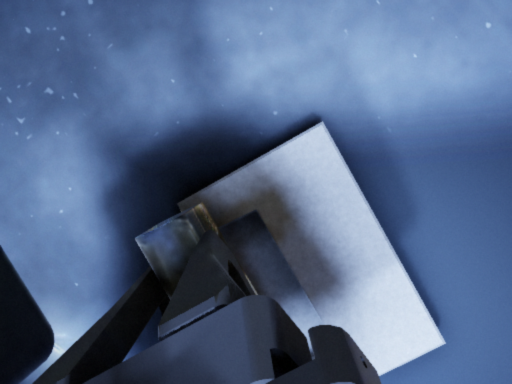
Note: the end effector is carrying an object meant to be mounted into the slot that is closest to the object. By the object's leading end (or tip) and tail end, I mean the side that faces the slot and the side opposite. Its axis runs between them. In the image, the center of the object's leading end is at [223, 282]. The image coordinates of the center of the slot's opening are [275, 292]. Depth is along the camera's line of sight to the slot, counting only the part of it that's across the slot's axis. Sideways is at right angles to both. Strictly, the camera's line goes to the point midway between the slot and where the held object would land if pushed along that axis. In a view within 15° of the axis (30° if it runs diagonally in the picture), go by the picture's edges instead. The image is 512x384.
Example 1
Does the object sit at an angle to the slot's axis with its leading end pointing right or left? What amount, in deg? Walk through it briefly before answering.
Leading end at [223, 282]
10 mm back along its center line: [218, 290]
If it were straight, that would be at [219, 289]
The difference has a component of 0.3 px left
At about 2.75 px/mm, that's 0.3 / 2.75 = 0.1 mm
Its tail end leans asin(0.1 / 10) = 1° that way, so its leading end points right
Answer: 1 degree right

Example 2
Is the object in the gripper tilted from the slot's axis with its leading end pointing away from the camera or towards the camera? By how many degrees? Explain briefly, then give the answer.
Leading end at [223, 282]
10 mm back along its center line: [218, 290]
If it were straight, that would be at [219, 289]
The difference has a component of 1.5 px away from the camera
At about 2.67 px/mm, that's 1.5 / 2.67 = 0.6 mm
Its tail end leans asin(0.6 / 10) = 3° that way, so its leading end points towards the camera
Answer: 3 degrees towards

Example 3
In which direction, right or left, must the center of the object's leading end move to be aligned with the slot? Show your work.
Leading end at [223, 282], slot at [275, 292]
Gap along the axis ≈ 2.6 mm
Pushed straight in, it lands at [224, 280]
Its miss has a component of 50.5 px left
Scale that way ≈ 2.61 px/mm
Offset = 50.5 / 2.61 = 19.3 mm
Answer: right
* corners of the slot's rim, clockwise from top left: [210, 231], [257, 205], [340, 353], [292, 377]
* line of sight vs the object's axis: 20 degrees
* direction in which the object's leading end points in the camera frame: [0.14, -0.13, 0.98]
